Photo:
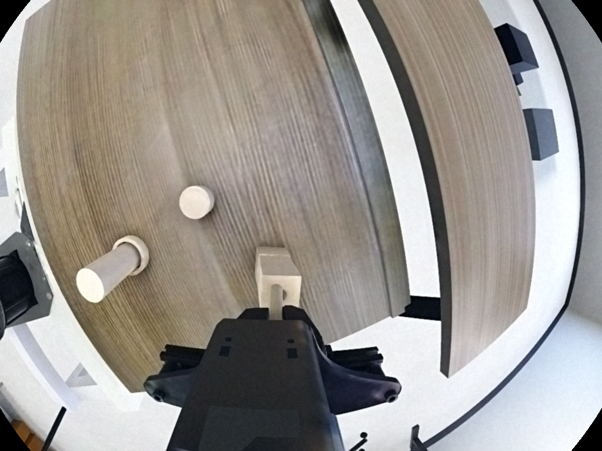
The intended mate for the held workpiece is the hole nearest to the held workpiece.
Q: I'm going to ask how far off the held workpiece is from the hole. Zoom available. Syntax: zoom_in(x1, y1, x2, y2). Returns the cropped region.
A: zoom_in(210, 240, 310, 340)
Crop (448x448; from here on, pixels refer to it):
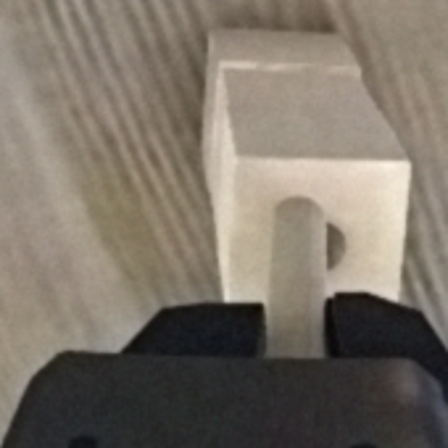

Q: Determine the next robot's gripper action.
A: Swing the held workpiece's rear end 9° right and 3° toward the camera, pivoting on its leading end. Move the held workpiece 0.001 m right and 0.008 m away from the camera. Then slide it straight in.

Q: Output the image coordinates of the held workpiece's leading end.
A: (298,218)

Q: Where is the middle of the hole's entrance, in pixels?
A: (317,247)

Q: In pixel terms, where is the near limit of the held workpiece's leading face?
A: (290,195)

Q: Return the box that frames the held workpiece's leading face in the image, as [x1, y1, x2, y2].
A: [271, 194, 325, 241]

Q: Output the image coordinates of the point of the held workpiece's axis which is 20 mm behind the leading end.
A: (296,287)

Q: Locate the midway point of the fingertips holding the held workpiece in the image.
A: (296,370)

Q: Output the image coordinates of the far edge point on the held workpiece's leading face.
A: (305,240)

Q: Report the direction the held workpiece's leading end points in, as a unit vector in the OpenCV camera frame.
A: [-0.08, -0.26, 0.96]

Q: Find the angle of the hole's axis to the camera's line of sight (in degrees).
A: 28

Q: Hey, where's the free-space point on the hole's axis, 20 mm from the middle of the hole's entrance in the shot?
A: (337,306)

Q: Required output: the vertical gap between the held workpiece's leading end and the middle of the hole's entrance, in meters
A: 0.003

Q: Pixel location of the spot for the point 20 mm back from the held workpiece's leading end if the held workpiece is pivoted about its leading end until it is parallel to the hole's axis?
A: (317,276)

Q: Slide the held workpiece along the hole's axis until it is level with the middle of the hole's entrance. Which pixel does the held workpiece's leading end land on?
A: (296,211)
